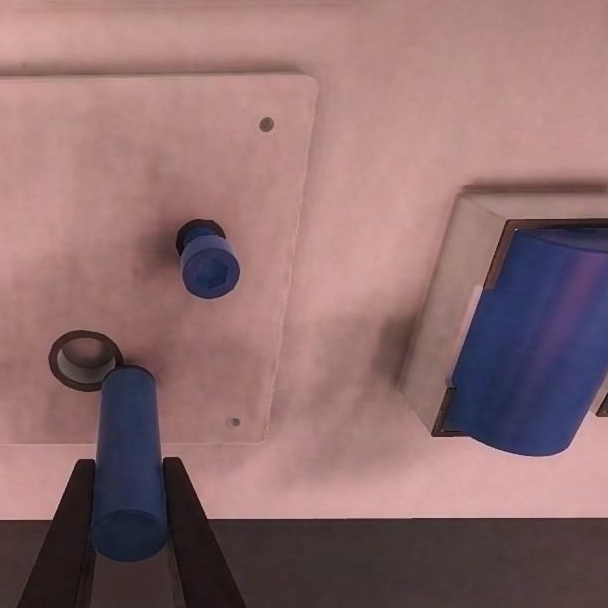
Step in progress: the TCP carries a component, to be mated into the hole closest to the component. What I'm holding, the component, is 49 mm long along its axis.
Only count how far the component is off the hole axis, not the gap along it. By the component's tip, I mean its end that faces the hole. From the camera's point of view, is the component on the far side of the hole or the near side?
The far side

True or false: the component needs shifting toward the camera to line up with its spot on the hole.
True

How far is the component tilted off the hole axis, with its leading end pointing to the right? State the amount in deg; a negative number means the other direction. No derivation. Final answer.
-1

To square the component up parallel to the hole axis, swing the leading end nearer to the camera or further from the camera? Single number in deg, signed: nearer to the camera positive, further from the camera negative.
1

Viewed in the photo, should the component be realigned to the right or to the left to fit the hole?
Left
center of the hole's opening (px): (86, 362)
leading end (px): (129, 385)
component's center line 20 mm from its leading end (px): (128, 434)
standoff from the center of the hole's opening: 3 mm
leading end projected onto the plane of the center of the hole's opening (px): (129, 380)
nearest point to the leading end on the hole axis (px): (85, 367)
